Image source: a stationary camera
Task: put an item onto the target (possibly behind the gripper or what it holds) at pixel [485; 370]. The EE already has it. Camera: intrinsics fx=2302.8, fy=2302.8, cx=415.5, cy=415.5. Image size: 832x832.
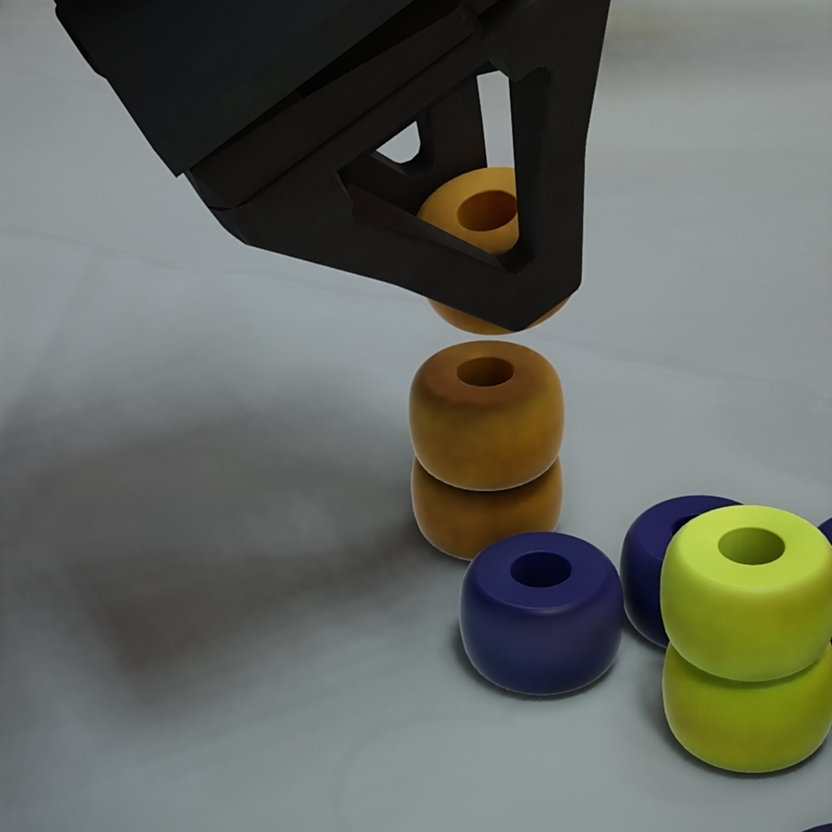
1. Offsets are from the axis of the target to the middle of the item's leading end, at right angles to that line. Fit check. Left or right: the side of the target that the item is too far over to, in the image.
Right
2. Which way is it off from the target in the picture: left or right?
Right
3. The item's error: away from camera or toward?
Toward the camera.
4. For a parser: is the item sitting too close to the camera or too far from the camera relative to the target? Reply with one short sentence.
It is too close to the camera.
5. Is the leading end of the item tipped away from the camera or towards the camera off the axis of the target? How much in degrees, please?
13° away
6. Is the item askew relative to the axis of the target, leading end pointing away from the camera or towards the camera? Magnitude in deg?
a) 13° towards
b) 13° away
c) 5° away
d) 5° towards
b
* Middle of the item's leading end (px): x=505, y=290
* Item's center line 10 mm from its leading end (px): x=495, y=247
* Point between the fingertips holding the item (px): x=501, y=262
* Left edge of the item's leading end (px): x=433, y=300
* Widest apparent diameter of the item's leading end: 147 px
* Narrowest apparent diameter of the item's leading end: 96 px
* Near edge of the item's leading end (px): x=510, y=339
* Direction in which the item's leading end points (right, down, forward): [0.20, 0.70, 0.69]
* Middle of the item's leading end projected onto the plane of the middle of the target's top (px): x=508, y=380
